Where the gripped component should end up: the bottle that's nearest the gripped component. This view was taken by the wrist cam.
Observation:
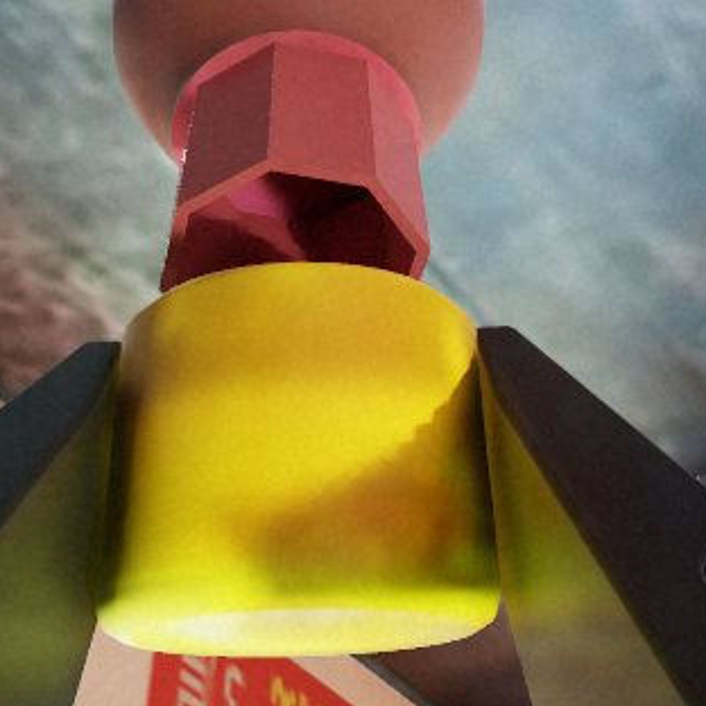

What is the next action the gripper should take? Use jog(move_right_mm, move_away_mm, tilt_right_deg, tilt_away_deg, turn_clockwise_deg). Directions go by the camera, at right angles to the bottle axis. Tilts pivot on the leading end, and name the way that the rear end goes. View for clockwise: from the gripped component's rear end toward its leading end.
jog(-0.8, 0.1, -1, -26, 0)

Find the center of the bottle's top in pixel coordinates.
(294, 269)

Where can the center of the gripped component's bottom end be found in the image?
(300, 323)

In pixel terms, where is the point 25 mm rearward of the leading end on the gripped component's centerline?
(300, 615)

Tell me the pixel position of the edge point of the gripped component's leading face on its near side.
(303, 254)

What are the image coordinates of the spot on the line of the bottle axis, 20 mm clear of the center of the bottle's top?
(290, 424)

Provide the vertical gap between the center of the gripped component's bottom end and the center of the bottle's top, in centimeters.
0.78 cm

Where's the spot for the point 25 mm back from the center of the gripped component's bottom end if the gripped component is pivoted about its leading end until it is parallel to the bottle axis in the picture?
(297, 556)

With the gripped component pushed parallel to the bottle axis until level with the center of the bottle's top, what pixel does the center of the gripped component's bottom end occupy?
(301, 269)

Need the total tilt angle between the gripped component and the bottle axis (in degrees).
26°
